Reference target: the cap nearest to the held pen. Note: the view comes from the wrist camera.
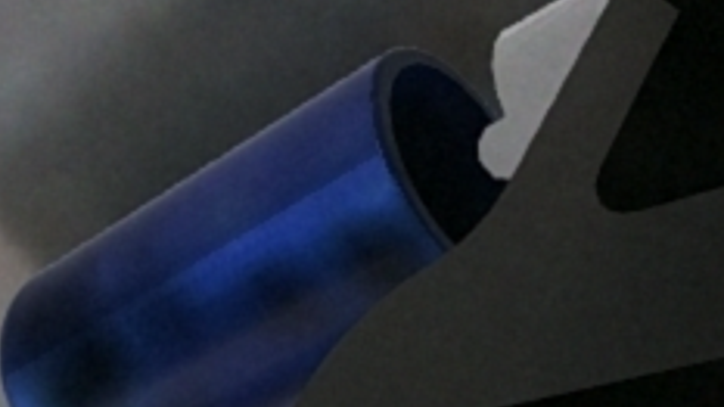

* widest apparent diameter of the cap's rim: 232 px
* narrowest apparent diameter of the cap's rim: 102 px
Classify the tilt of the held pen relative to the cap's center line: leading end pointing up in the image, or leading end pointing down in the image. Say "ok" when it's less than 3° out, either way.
ok
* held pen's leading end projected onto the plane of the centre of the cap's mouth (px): (470, 170)
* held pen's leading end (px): (484, 162)
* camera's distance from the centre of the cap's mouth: 13.3 cm
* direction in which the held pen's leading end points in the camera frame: [-0.81, 0.50, 0.31]
